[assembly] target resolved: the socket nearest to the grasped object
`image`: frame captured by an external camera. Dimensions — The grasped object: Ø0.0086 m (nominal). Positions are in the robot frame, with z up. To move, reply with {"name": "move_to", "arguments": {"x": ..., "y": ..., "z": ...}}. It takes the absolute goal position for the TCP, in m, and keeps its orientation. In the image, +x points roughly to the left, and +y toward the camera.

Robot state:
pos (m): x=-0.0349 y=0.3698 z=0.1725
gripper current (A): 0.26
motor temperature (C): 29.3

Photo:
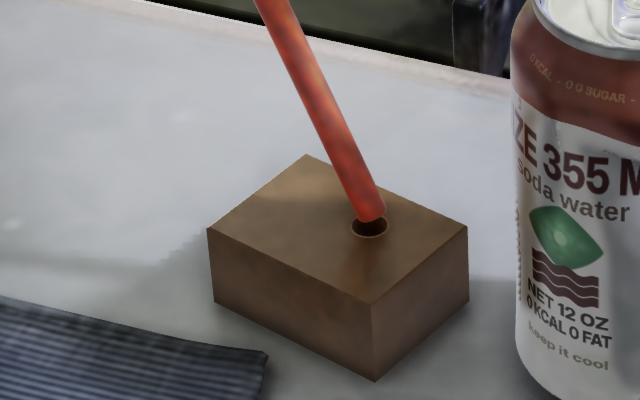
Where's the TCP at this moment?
x=-0.0349 y=0.3698 z=0.1725
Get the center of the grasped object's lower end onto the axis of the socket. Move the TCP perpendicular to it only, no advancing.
{"name": "move_to", "arguments": {"x": -0.0341, "y": 0.3726, "z": 0.1725}}
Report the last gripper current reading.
0.26 A
